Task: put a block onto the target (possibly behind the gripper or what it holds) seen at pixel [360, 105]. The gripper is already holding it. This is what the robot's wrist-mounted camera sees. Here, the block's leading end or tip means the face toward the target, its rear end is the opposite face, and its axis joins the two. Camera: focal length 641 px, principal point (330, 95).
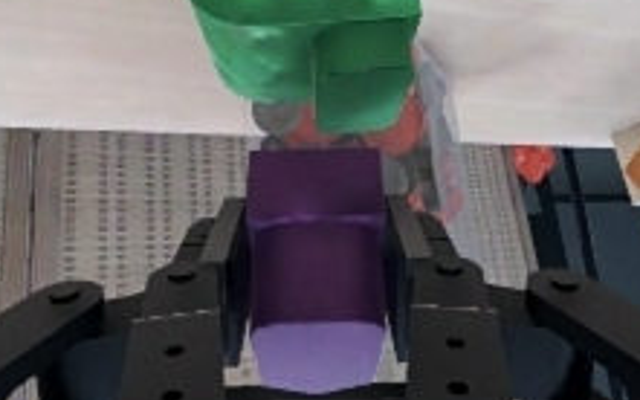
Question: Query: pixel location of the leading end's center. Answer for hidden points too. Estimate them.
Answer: (315, 212)
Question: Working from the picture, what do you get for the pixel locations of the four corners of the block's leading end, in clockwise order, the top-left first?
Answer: (248, 149), (380, 146), (366, 258), (266, 261)
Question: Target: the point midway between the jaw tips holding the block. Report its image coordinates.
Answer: (316, 244)
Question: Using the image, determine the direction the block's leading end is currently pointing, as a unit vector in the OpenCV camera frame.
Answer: [-0.03, -0.79, 0.61]
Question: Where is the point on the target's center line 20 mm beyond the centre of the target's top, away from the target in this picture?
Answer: (368, 170)
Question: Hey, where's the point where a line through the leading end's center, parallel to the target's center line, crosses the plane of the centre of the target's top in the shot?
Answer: (305, 100)
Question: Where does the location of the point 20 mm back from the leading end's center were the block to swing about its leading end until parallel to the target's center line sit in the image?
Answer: (323, 289)
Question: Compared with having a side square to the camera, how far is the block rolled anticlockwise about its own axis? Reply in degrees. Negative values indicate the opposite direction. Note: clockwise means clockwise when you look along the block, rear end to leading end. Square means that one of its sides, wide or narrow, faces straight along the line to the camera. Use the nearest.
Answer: -0.1
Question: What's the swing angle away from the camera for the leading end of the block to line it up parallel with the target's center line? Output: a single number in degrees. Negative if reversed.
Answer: -18.6
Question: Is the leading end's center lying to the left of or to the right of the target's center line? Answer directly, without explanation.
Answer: left
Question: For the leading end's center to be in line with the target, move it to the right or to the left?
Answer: right
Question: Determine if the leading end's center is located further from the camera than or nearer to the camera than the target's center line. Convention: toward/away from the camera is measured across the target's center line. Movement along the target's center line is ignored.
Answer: nearer
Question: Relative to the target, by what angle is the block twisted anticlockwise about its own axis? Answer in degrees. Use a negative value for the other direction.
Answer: -0.5
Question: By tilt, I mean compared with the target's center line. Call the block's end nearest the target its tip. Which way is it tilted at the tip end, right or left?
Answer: right
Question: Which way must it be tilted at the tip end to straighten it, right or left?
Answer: left
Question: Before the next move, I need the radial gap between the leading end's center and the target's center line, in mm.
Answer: 19.2 mm
